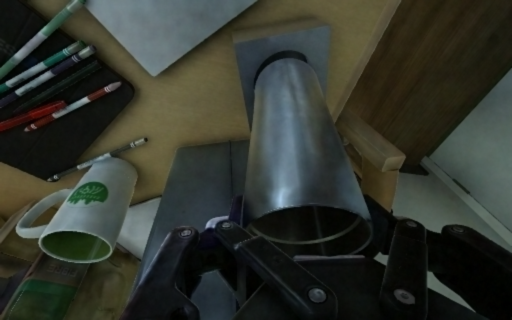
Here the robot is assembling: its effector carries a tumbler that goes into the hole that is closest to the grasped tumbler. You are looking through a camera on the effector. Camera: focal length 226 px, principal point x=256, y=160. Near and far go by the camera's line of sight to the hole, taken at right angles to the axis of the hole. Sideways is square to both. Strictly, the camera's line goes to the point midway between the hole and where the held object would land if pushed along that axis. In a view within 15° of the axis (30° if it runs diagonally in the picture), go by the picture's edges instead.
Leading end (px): x=286, y=89
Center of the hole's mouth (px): x=285, y=84
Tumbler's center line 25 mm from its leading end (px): x=287, y=100
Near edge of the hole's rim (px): x=269, y=56
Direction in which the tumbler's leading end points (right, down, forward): [0.03, -0.71, 0.70]
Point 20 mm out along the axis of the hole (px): x=288, y=91
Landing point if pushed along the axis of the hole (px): x=283, y=84
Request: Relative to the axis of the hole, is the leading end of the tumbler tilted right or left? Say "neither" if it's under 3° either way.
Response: Right
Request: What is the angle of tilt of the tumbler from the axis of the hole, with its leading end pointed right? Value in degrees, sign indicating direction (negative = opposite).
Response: 10
